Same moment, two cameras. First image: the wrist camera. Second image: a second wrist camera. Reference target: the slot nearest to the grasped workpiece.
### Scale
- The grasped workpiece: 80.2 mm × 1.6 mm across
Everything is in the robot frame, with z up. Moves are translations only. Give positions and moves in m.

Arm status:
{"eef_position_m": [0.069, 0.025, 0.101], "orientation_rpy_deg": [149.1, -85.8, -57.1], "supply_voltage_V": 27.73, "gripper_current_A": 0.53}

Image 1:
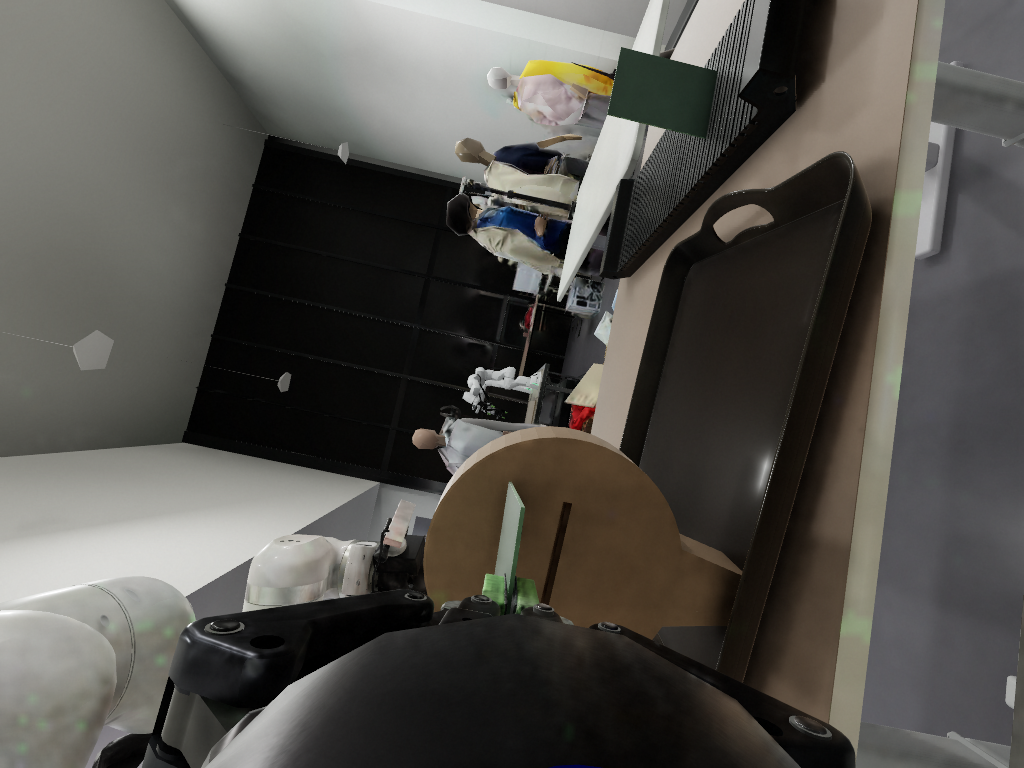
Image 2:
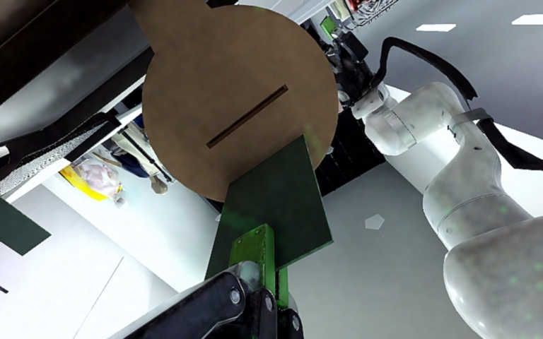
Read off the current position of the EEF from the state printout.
[0.069, 0.025, 0.101]
